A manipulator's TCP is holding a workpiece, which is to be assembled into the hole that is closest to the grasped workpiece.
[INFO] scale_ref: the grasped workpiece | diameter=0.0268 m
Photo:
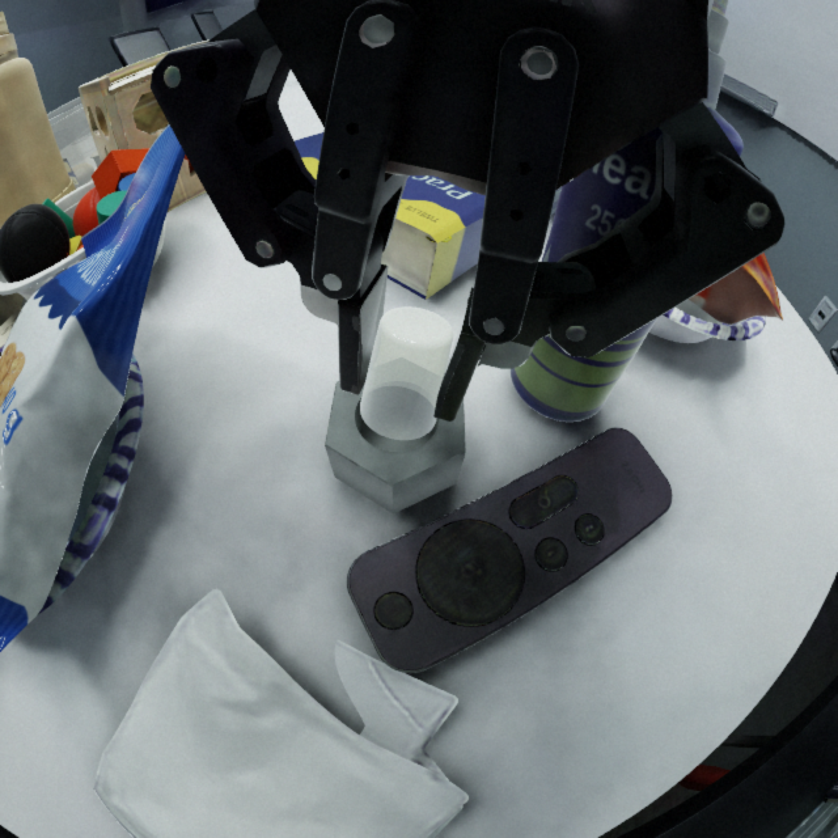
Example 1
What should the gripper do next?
Swing the workpiece's upper end 9° left and 12° to the near side, pivoting on its bottom. Move the workpiece 0.29 cm to the far side. Then guide it straight in.
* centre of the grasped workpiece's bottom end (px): [398, 411]
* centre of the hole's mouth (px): [397, 414]
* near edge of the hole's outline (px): [397, 451]
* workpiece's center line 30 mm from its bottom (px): [414, 339]
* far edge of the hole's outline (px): [397, 381]
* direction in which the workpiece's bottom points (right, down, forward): [-0.19, 0.70, 0.69]
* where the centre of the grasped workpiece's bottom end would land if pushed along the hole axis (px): [398, 421]
